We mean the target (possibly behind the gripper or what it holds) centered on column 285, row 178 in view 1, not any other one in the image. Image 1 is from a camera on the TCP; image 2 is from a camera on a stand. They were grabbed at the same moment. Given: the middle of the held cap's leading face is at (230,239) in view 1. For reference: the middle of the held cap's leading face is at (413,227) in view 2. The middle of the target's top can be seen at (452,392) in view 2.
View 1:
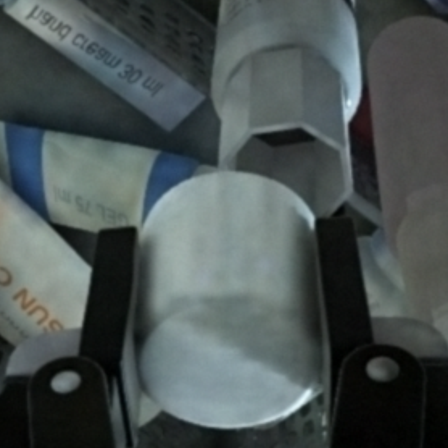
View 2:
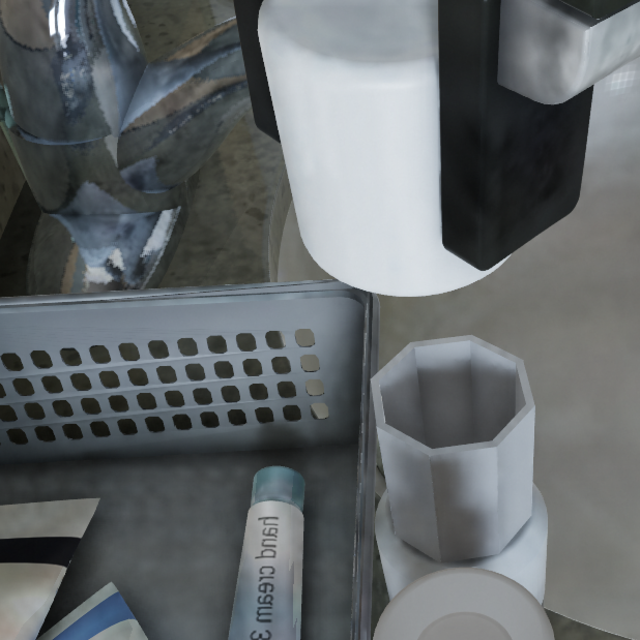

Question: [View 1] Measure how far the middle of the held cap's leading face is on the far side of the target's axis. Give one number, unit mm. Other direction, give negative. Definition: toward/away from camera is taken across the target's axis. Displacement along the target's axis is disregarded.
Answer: -3.4
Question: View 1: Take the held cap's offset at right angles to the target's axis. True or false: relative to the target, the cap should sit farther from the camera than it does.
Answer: True
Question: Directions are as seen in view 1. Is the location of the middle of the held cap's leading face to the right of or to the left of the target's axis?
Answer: Left
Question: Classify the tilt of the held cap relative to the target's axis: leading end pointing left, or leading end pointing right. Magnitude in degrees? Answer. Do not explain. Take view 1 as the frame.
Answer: 1.1° left
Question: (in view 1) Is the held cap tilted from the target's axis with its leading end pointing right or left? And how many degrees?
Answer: 1.1° left
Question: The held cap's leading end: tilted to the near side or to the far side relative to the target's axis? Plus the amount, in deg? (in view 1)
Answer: 0.8° to the near side
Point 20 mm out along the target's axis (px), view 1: (285,236)
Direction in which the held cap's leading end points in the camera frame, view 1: [0.08, -0.60, 0.79]
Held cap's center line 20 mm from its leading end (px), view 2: (402,106)
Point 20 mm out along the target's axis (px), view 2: (445,301)
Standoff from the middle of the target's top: 26.1 mm
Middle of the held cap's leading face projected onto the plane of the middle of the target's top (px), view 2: (426,351)
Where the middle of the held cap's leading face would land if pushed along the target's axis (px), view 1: (235,164)
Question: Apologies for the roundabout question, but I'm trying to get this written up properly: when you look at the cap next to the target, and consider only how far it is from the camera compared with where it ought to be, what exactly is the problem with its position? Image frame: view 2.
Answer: It's too far from the camera
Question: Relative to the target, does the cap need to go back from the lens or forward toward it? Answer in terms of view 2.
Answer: Forward toward the lens, 10.5 mm.
